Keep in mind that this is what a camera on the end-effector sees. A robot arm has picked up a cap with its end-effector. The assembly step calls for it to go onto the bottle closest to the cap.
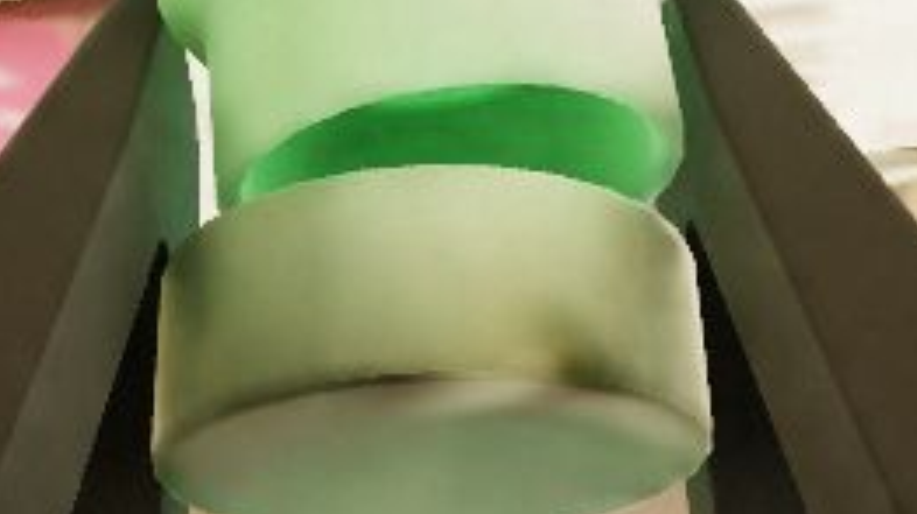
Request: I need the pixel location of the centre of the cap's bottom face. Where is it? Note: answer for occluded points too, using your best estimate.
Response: [430, 278]

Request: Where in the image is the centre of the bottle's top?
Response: [454, 189]

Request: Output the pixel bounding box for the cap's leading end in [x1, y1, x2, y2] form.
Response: [162, 160, 692, 370]

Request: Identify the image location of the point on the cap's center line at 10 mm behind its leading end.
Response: [435, 453]

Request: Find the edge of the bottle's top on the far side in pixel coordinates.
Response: [463, 278]

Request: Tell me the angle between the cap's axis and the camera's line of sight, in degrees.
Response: 67°

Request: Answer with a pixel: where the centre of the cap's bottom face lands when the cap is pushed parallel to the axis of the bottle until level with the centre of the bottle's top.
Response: [427, 250]

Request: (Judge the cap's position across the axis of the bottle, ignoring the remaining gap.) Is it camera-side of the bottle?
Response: No.

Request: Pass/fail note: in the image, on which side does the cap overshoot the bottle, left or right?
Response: Left

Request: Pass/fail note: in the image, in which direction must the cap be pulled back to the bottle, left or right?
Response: Right

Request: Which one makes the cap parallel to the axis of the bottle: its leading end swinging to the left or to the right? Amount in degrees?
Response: Left, 5°

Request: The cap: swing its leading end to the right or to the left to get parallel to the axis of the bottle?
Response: Left

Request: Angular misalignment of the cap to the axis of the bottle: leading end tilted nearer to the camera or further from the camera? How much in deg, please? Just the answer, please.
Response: Further, 1°

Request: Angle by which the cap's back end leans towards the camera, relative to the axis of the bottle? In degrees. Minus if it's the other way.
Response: +1
